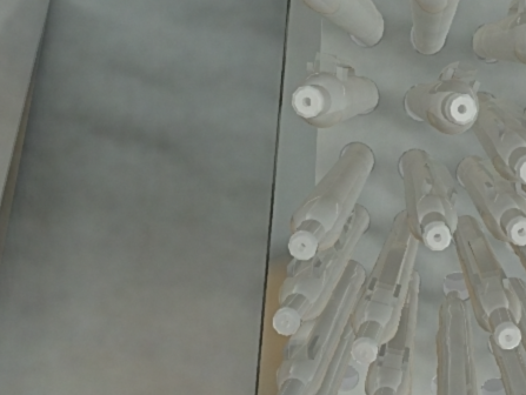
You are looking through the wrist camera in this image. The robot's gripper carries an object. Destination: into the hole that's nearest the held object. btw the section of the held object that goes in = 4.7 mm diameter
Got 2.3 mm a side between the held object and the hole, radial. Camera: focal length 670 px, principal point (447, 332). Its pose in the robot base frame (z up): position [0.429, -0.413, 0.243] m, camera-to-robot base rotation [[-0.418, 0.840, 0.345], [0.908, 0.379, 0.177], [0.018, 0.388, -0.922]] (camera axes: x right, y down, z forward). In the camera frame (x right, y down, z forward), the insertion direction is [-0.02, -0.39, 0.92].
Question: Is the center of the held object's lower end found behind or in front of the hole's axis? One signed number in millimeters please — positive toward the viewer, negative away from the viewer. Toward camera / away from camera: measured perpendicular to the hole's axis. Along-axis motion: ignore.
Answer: -1.7
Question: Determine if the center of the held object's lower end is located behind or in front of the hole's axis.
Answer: behind
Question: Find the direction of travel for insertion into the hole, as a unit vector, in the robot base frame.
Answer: [0.00, 0.00, -1.00]
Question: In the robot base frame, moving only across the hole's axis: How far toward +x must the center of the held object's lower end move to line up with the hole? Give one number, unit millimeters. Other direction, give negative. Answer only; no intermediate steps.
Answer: -2.3
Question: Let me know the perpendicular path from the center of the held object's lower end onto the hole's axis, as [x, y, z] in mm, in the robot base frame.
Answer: [-2.3, 0.6, 0.0]
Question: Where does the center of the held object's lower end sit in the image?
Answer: (453, 295)
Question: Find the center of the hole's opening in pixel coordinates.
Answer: (458, 287)
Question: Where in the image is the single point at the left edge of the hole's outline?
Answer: (443, 288)
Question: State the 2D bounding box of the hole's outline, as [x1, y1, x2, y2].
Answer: [443, 272, 473, 301]
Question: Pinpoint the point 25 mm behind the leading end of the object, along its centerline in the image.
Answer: (455, 325)
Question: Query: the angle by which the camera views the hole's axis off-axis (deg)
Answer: 19
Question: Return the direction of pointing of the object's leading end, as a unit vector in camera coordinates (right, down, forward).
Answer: [0.00, -0.39, 0.92]
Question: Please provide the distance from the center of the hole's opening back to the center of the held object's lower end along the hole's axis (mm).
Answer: 2.3
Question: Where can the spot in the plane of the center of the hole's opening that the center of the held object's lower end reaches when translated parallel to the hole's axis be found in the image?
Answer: (453, 292)
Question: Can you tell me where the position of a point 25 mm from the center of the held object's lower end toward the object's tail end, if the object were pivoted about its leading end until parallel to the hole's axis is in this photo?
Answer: (456, 325)
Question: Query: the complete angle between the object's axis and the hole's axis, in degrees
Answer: 1
